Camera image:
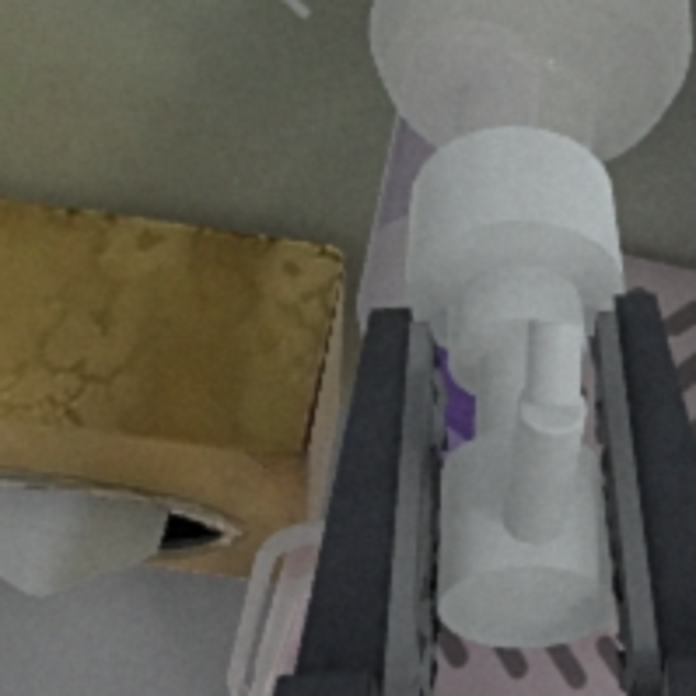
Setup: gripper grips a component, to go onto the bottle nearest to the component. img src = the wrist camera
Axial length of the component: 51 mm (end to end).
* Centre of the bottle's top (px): [522, 114]
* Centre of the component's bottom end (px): [511, 199]
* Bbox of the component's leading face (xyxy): [410, 121, 611, 268]
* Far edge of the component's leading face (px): [505, 268]
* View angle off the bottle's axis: 47°
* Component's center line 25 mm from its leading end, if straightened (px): [492, 380]
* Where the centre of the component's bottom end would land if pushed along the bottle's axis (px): [519, 116]

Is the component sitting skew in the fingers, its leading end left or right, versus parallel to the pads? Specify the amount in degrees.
1° left

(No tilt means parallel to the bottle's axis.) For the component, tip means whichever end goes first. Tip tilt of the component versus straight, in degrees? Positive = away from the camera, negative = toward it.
+9°

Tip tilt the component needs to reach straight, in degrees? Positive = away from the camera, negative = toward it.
-9°
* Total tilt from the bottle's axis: 11°
